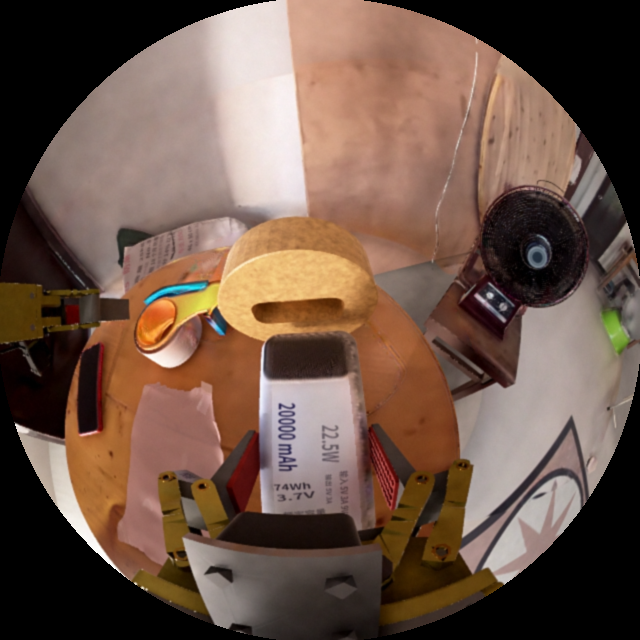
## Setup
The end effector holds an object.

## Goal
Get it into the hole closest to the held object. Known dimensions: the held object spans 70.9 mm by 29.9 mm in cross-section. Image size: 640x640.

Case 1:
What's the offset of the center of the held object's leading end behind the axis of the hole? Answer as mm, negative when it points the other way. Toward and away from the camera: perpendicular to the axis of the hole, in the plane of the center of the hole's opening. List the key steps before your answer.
Leading end at [309, 337], hole at [297, 311]
Gap along the axis ≈ 17.6 mm
Pushed straight in, it lands at [308, 318]
Its miss has a component of 6.8 px away from the viewer
Scale that way ≈ 0.67 px/mm
Offset = 6.8 / 0.67 = 10.1 mm
=> 10.1
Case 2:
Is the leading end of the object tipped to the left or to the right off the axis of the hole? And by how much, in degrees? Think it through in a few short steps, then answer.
Leading end at [309, 337]
50 mm back along its center line: [311, 401]
If it were straight, that would be at [312, 401]
The difference has a component of 0.9 px to the left
At about 1.44 px/mm, that's 0.9 / 1.44 = 0.6 mm
Its back end leans asin(0.6 / 50) = 1° that way, so its leading end points to the right
=> 1° right
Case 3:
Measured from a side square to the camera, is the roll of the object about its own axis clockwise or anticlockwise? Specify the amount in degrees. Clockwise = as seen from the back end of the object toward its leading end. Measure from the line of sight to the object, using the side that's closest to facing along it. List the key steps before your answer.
Across its leading end, its midline runs from [272, 339] to [345, 335]
Square to the camera, that would run from [272, 338] to [345, 335]
So it's rolled about 2° anticlockwise
=> 2° anticlockwise
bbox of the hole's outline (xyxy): [251, 297, 344, 323]
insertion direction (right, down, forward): [-0.07, -0.86, 0.51]
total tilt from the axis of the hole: 1°
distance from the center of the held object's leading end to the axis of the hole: 13.0 mm
